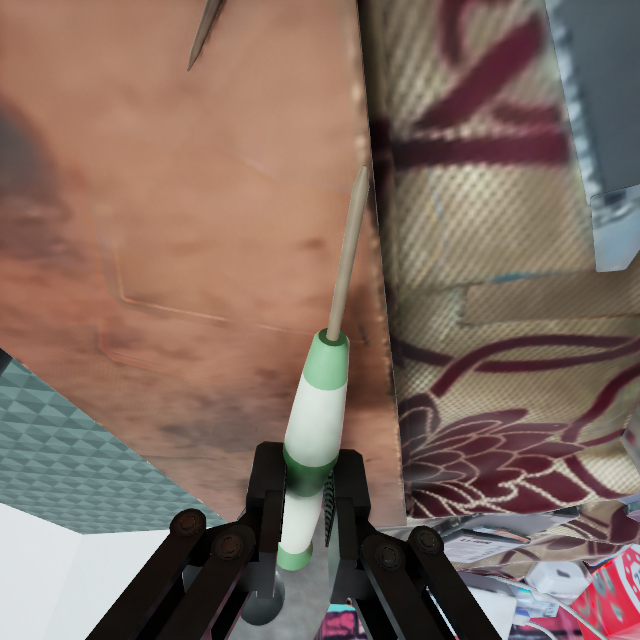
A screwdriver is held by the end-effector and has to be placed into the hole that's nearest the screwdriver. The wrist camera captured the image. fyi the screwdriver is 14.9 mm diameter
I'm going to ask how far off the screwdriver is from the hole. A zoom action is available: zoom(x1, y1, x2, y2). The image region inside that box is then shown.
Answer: zoom(190, 420, 410, 640)
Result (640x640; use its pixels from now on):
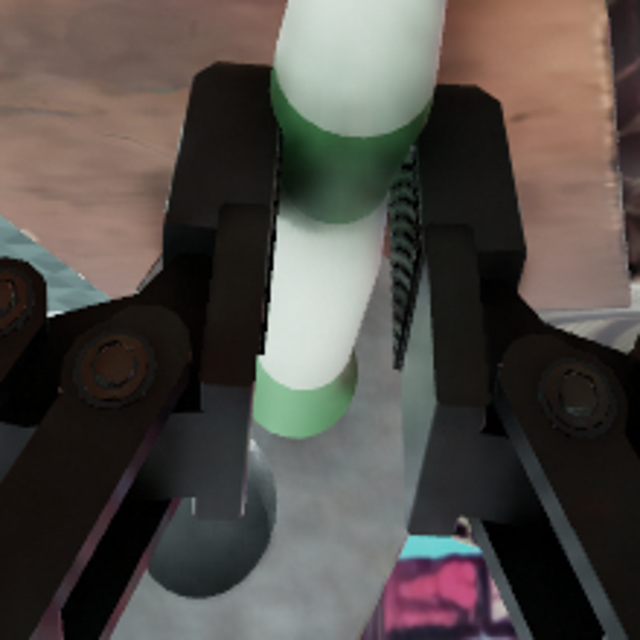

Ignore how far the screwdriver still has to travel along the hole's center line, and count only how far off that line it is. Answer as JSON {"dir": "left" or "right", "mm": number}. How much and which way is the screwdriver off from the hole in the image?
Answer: {"dir": "right", "mm": 10.6}

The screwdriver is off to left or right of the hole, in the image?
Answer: Right

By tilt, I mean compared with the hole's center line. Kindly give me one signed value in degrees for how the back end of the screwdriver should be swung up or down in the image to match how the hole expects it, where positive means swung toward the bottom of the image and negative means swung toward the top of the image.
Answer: +9°

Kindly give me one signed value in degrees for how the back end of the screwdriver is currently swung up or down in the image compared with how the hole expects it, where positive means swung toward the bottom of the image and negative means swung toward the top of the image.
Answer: -9°

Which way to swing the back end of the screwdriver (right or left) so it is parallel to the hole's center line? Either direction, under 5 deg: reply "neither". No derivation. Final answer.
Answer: neither

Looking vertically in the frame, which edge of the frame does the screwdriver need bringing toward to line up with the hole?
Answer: The bottom edge

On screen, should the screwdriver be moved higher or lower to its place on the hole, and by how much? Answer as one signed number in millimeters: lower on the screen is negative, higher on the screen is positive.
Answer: -10.9 mm
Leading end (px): (296, 376)
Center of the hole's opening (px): (204, 507)
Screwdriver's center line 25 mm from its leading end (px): (313, 285)
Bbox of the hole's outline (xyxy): [131, 423, 277, 598]
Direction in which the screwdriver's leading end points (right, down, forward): [-0.12, 0.77, 0.62]
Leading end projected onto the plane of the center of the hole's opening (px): (289, 412)
